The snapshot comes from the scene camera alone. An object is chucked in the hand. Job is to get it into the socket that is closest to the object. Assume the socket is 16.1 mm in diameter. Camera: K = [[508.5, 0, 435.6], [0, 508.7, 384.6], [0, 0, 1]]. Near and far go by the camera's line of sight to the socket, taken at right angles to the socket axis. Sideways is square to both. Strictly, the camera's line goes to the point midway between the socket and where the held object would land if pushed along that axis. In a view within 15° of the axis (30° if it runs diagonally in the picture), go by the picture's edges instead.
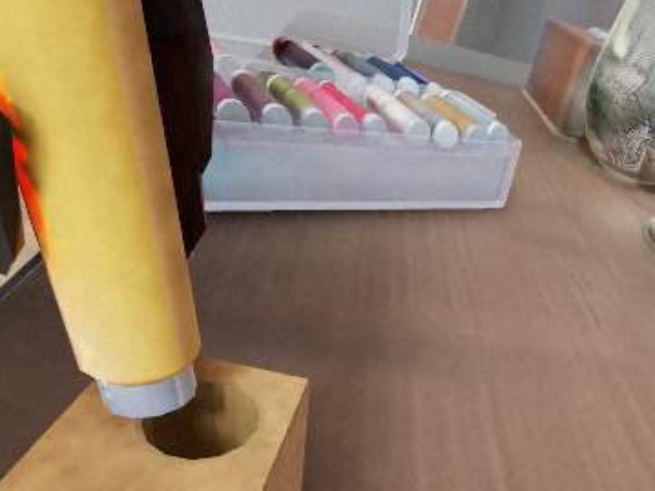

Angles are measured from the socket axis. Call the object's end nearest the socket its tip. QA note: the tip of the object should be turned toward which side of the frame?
Left

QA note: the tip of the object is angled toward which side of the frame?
Right

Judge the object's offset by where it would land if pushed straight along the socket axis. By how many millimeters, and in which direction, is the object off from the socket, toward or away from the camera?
5.0 mm away from the camera

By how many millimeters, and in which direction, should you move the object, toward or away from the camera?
5.0 mm toward the camera

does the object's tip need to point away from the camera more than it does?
yes
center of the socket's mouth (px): (203, 418)
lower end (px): (151, 393)
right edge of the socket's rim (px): (259, 409)
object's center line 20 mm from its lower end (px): (119, 262)
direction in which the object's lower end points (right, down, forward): [-0.09, 0.84, 0.54]
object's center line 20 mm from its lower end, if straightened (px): (129, 274)
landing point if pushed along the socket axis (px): (153, 401)
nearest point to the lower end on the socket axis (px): (202, 410)
